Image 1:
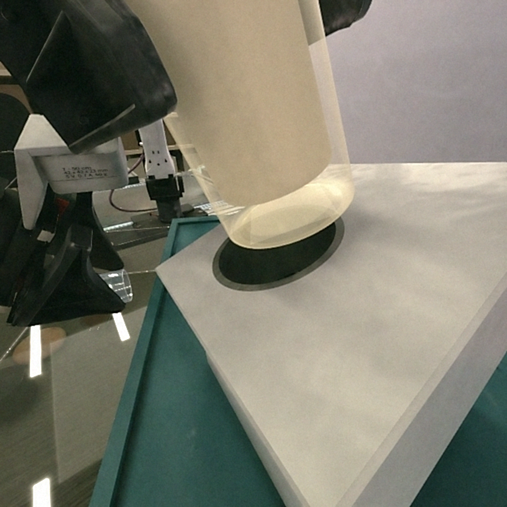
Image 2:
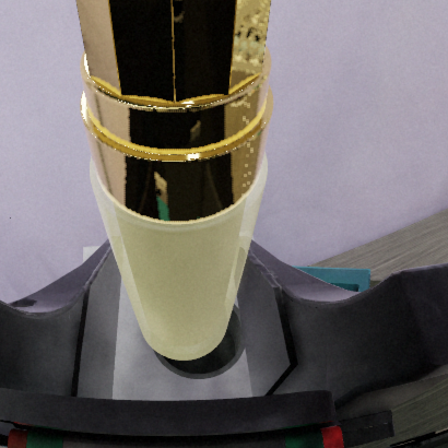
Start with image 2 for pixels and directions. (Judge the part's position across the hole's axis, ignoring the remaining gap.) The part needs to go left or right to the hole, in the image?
Right
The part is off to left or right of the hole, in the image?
Left
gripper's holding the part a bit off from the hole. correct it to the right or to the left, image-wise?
to the right
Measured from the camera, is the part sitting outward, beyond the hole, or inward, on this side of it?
Outward
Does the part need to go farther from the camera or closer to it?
Closer to the camera, by 4.0 mm.
